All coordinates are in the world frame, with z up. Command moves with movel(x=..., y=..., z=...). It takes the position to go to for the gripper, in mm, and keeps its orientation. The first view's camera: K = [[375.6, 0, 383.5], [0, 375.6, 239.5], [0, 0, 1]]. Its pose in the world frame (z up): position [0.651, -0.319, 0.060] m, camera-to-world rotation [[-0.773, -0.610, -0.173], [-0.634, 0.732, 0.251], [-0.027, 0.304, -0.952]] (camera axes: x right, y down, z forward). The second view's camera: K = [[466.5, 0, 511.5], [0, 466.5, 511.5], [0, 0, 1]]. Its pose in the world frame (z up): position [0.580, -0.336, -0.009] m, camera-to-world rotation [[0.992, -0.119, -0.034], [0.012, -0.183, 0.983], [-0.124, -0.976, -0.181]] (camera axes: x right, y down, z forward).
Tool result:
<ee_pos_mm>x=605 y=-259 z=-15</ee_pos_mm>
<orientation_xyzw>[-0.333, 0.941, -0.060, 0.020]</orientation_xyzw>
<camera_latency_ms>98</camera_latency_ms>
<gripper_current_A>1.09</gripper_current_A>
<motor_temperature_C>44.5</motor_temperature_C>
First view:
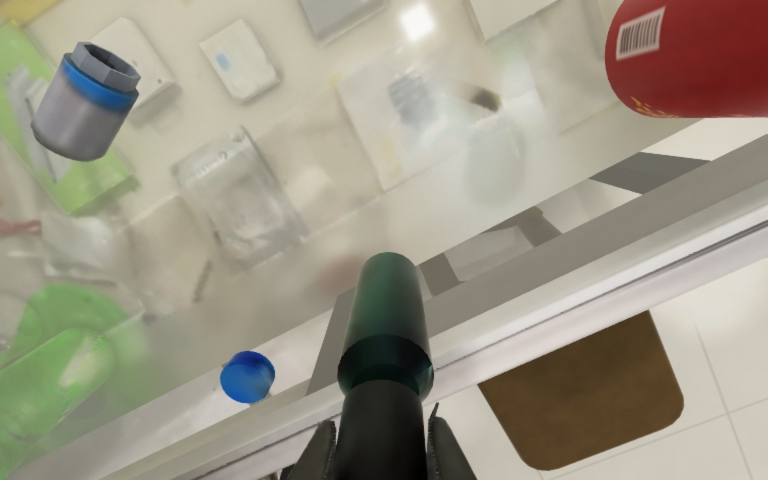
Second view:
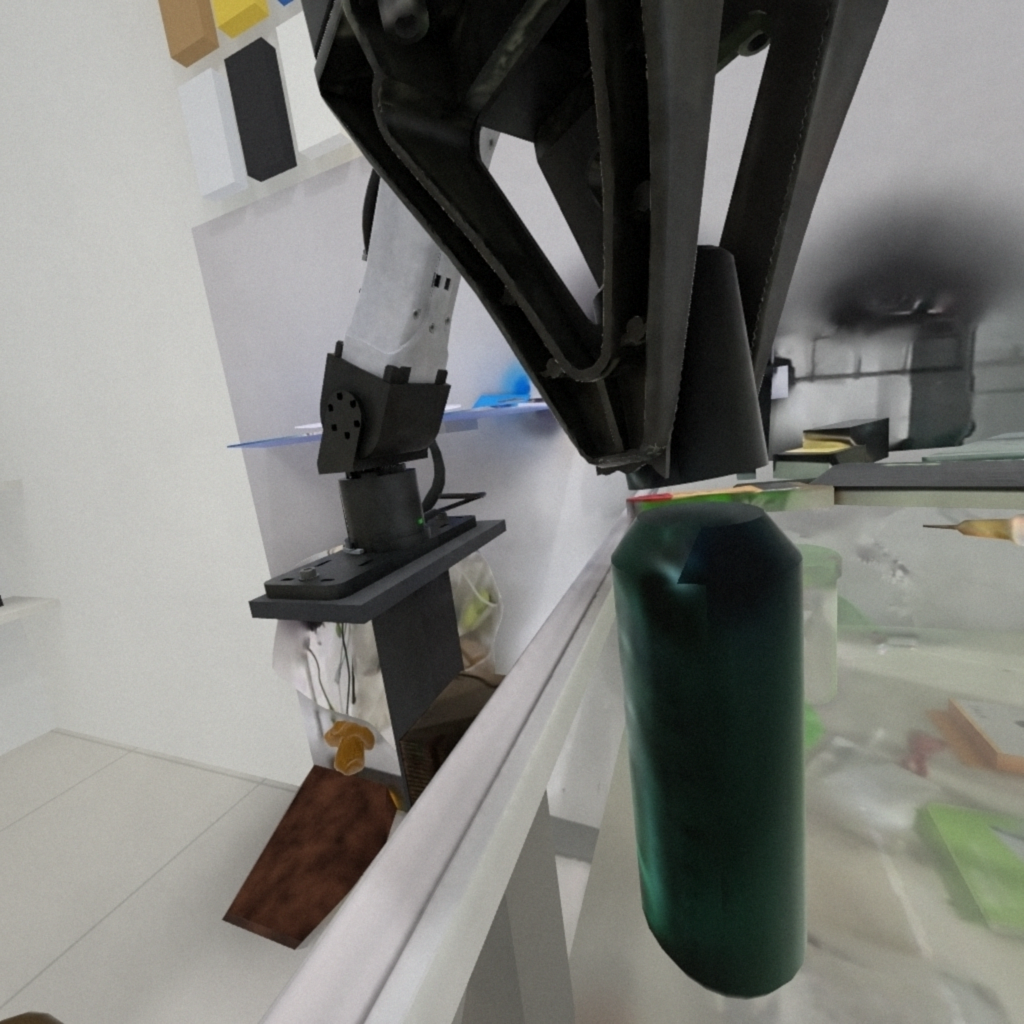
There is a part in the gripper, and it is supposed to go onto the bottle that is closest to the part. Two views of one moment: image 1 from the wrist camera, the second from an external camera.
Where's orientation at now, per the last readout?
[-0.333, 0.941, -0.060, 0.020]
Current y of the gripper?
-259 mm
